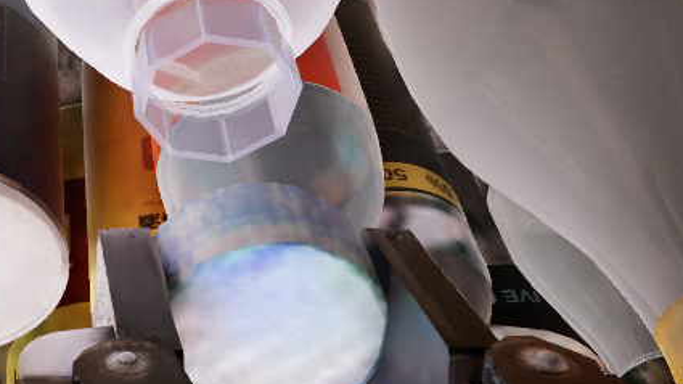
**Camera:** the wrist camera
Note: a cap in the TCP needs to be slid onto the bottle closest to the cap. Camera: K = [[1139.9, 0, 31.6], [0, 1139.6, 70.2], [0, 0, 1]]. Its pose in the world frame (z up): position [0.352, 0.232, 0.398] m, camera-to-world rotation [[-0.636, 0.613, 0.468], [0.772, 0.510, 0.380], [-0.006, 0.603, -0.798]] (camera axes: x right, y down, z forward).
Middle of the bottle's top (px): (217, 101)
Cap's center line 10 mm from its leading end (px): (263, 320)
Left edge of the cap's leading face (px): (139, 298)
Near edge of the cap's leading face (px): (231, 182)
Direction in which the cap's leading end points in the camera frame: [0.00, -0.46, 0.89]
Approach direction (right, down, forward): [0.01, -0.60, 0.80]
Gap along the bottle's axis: 33 mm
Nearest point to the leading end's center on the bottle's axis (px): (246, 246)
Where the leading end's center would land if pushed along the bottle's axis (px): (222, 129)
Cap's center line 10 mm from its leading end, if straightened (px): (261, 330)
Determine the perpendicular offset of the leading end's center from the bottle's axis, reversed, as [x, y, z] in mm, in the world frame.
[-3.9, -4.9, 0.0]
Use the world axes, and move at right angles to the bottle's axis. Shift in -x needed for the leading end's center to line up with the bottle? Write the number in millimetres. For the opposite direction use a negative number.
4
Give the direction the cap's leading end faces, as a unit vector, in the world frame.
[0.14, 0.11, -0.98]
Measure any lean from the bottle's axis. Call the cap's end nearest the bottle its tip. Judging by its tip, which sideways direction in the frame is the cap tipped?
Left
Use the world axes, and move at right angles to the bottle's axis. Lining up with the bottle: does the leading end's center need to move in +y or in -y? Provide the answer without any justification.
-y
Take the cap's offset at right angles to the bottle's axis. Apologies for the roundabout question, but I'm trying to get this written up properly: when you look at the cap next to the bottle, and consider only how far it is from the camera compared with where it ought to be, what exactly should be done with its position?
Move it closer to the camera
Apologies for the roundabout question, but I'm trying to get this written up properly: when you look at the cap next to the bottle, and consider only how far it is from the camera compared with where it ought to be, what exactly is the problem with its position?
It's too far from the camera
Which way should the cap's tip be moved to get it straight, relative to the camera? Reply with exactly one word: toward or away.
toward
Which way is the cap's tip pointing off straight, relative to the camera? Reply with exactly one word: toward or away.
away
